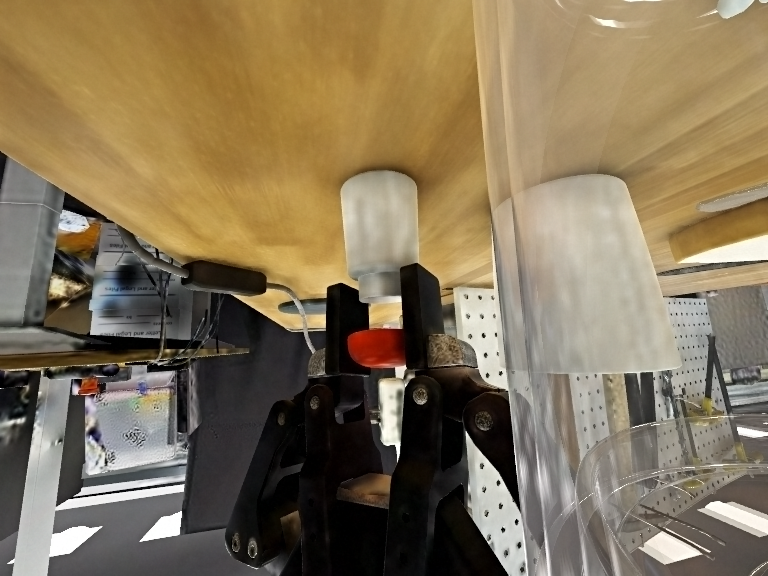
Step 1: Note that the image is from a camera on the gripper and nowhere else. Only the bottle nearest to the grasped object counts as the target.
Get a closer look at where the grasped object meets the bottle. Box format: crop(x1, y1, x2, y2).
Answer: crop(330, 270, 450, 390)
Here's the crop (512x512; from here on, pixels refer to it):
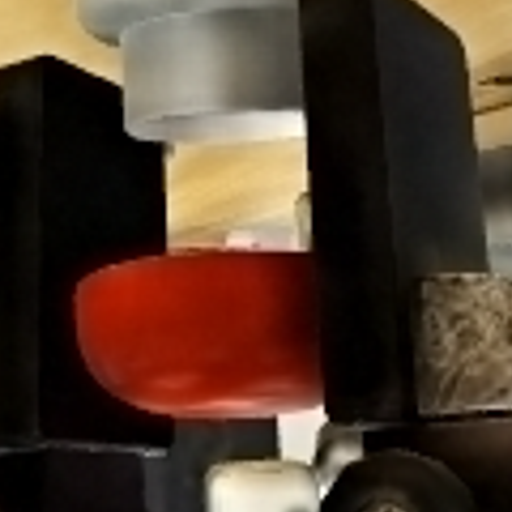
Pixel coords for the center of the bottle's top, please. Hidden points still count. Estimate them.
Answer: (234, 129)
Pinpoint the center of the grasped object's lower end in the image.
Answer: (234, 281)
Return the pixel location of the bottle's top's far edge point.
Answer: (235, 143)
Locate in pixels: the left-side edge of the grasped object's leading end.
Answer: (75, 287)
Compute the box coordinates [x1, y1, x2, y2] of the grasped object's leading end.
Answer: [74, 246, 394, 309]
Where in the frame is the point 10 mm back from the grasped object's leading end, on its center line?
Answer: (238, 390)
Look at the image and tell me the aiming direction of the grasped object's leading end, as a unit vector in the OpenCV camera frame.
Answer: [-0.04, -0.94, 0.34]
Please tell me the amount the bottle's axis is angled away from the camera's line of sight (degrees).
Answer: 82
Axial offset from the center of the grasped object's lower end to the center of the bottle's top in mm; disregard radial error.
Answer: 15 mm
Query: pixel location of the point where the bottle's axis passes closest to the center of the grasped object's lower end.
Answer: (243, 282)
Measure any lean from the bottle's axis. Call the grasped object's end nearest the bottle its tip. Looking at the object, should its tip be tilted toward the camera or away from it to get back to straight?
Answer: toward
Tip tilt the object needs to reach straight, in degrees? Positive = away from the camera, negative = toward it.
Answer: -10°
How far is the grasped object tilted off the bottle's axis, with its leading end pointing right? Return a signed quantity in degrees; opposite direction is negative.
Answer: 1
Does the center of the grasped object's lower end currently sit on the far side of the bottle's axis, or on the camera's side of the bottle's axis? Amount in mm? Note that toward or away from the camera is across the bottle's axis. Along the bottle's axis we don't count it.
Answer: Unclear from this view: probably between 8 mm to the camera's side and 5 mm to the far side. I'd look again from closer, or from another side.
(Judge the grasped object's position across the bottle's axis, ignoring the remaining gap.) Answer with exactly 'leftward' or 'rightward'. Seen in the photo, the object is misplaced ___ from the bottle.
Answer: leftward
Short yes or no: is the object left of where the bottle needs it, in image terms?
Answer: Yes
